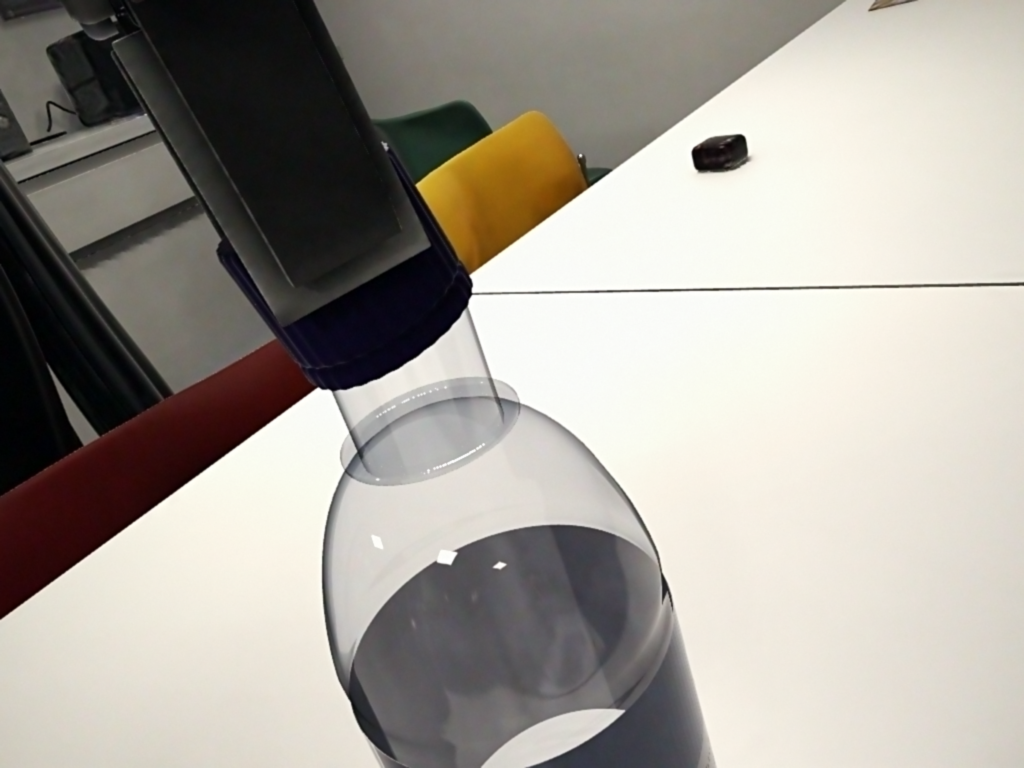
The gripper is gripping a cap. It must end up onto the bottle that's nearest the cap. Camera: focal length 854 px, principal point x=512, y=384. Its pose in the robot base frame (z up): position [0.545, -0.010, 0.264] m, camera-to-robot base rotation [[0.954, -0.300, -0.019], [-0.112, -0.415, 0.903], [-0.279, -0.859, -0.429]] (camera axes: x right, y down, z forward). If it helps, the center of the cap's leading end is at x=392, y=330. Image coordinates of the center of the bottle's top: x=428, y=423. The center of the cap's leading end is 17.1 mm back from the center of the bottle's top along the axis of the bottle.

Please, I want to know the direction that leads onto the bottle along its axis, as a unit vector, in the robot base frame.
[0.00, 0.00, -1.00]
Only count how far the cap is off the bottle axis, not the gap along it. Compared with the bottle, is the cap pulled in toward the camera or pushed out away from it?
Pushed out
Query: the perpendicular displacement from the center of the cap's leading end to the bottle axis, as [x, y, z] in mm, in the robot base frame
[0.1, -0.7, 0.0]
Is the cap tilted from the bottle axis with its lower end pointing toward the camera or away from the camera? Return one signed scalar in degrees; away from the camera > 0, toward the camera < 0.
3
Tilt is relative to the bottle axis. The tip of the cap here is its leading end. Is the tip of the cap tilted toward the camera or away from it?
away
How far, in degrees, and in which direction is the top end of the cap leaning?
12° to the left
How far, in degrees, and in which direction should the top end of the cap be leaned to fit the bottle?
12° to the right
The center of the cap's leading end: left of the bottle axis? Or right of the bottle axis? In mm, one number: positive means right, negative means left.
-0.1
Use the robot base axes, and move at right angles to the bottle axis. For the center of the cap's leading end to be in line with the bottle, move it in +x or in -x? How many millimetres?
0.1 mm +x
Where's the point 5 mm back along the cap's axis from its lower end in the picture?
x=375, y=305
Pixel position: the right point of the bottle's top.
x=516, y=389
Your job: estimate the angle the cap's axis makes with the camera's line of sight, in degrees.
69
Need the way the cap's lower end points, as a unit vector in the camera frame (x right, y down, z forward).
[0.46, 0.75, 0.48]
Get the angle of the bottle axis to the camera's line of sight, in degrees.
64
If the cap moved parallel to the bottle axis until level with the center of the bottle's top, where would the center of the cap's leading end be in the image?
x=427, y=421
